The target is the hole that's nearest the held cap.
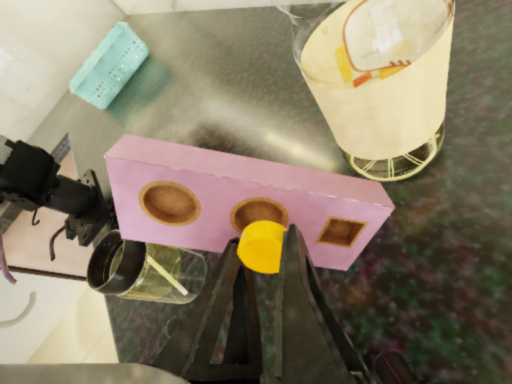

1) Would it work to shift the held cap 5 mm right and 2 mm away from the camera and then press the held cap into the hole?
Not yet. That move goes the wrong way. Swing the held cap's back end 8.0 degrees right and 2.1 degrees away from the camera, pivoting on its leading end. Move the held cap 5 mm left and 2 mm away from the camera. Then slide it straight in.
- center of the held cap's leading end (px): (267, 238)
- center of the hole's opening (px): (258, 219)
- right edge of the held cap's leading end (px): (293, 241)
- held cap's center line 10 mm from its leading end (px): (265, 252)
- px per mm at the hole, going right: 1.6
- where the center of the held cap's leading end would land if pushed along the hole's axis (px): (266, 217)
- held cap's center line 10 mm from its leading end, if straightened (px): (267, 253)
